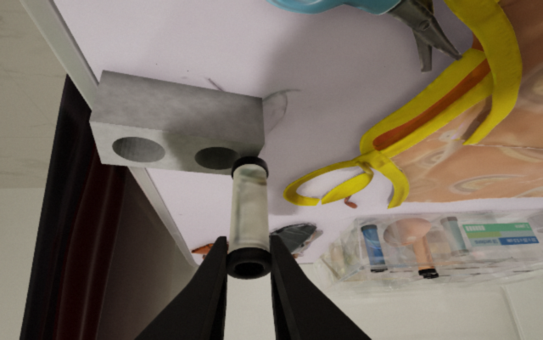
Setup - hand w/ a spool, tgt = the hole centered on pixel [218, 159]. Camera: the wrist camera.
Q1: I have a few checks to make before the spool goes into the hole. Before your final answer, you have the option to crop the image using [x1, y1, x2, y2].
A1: [140, 120, 330, 310]
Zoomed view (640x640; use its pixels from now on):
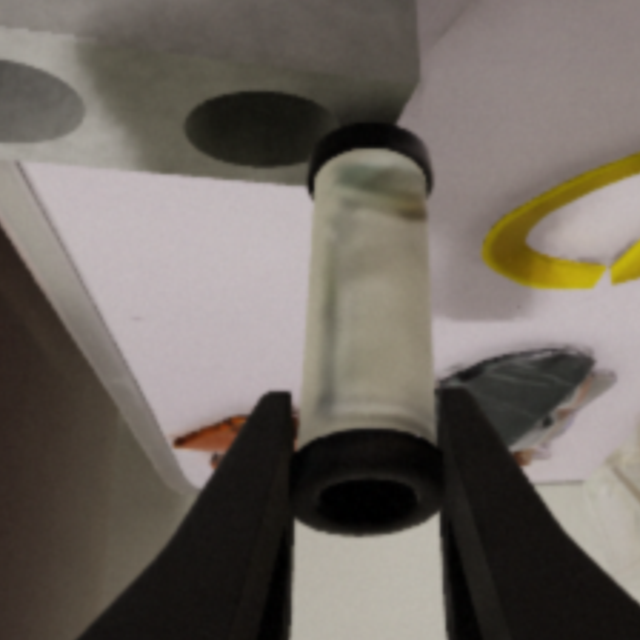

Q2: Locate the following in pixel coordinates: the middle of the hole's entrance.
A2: (262, 131)

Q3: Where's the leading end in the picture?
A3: (370, 163)

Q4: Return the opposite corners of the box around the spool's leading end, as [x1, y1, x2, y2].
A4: [307, 119, 431, 204]

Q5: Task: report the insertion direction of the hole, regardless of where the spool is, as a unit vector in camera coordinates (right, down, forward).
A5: [-0.06, -0.88, 0.47]

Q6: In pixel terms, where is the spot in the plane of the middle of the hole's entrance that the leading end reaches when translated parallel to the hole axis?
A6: (369, 141)

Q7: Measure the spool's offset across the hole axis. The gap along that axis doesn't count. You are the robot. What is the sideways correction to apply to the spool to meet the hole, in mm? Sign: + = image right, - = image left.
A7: -15.8 mm

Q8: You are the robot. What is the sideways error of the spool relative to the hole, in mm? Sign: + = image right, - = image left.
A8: +15.8 mm

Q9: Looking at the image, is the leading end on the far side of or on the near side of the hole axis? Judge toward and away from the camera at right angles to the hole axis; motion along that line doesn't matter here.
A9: Far side

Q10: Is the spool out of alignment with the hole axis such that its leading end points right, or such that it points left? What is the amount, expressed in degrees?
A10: 1° right

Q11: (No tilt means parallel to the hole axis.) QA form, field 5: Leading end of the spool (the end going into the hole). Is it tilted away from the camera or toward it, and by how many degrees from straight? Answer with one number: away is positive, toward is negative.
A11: 15°

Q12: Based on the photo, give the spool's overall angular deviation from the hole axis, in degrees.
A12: 15
